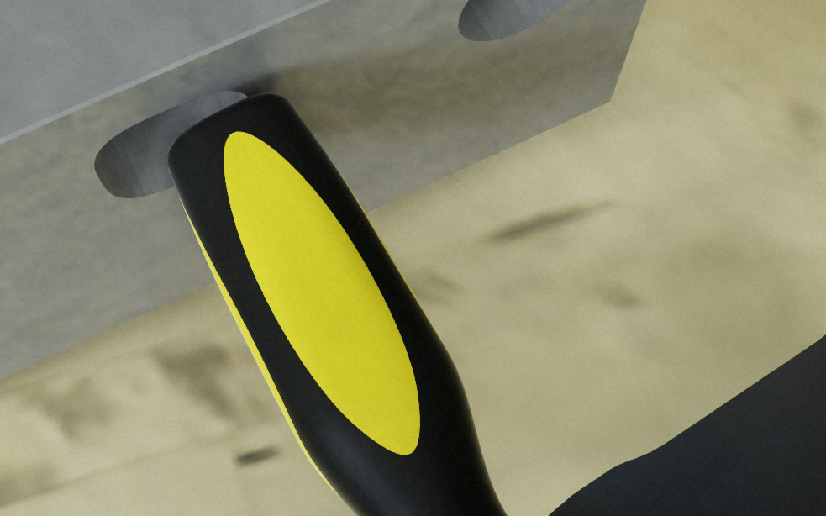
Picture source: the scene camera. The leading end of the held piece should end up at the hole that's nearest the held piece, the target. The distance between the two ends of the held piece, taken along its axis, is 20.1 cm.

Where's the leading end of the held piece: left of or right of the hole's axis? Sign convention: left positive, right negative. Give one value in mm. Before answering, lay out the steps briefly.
Leading end at (221, 124), hole at (178, 147)
Gap along the axis ≈ 1.7 mm
Pushed straight in, it lands at (217, 116)
Its miss has a component of 48.4 px right
Scale that way ≈ 6.03 px/mm
Offset = 48.4 / 6.03 = 8.0 mm
=> -8.0

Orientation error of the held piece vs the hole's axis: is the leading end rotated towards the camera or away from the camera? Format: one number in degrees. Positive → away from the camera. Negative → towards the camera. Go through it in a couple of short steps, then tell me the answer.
Leading end at (221, 124)
50 mm back along its center line: (369, 392)
If it were straight, that would be at (351, 396)
The difference has a component of 5.6 px away from the camera
At about 1.36 px/mm, that's 5.6 / 1.36 = 4.1 mm
Its back end leans asin(4.1 / 50) = 5° that way, so its leading end points towards the camera
=> -5

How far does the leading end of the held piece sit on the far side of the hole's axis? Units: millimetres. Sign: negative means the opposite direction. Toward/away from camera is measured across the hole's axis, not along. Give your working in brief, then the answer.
Leading end at (221, 124), hole at (178, 147)
Gap along the axis ≈ 1.7 mm
Pushed straight in, it lands at (217, 116)
Its miss has a component of 11.4 px towards the camera
Scale that way ≈ 2.62 px/mm
Offset = 11.4 / 2.62 = 4.4 mm
=> -4.4

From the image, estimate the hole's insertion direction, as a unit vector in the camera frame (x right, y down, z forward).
[-0.42, -0.84, 0.35]

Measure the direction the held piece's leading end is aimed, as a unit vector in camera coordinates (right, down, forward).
[-0.48, -0.84, 0.26]
